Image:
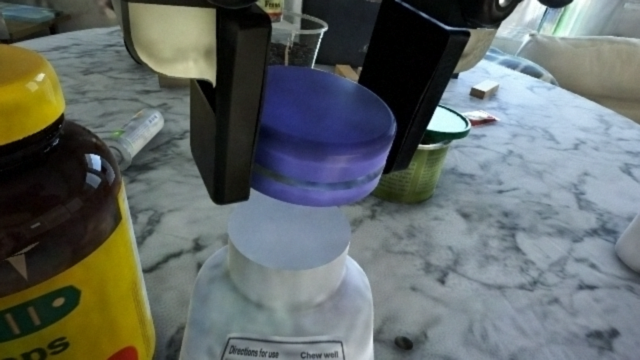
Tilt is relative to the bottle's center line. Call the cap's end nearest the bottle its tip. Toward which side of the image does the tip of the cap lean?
Left
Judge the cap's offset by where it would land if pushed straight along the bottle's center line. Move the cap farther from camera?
Yes
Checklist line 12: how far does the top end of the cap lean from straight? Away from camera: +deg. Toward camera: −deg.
-4°
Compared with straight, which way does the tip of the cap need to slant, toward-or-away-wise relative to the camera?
Toward the camera
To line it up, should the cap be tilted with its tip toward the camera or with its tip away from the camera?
Tilt it 4° with its tip toward the camera.
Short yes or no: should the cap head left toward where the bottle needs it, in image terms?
Yes
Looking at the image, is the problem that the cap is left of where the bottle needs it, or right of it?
It's right of it.
